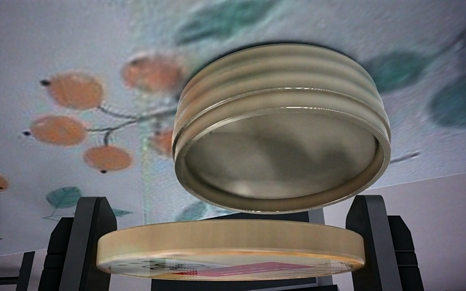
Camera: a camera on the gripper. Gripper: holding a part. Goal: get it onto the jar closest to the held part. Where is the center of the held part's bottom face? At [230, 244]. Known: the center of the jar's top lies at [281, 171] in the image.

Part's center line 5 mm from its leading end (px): [231, 262]
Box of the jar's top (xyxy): [174, 107, 390, 214]
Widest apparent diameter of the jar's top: 217 px
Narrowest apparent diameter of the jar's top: 105 px
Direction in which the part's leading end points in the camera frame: [-0.01, -0.94, 0.35]
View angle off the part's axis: 82°
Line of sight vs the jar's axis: 61°
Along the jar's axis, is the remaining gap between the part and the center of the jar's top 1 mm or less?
No
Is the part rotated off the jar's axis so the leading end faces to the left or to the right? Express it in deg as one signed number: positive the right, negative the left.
2
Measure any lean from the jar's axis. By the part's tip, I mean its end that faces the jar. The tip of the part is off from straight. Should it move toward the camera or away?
away
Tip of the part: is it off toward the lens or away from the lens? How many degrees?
Toward the lens, 12°
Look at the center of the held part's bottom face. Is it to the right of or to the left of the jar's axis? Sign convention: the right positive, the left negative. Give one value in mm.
-17
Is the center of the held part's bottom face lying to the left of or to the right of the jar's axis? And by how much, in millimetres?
Left, 17 mm
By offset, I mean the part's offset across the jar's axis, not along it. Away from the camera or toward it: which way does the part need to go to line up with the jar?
away
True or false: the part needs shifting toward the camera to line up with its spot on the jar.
False
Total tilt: 12°
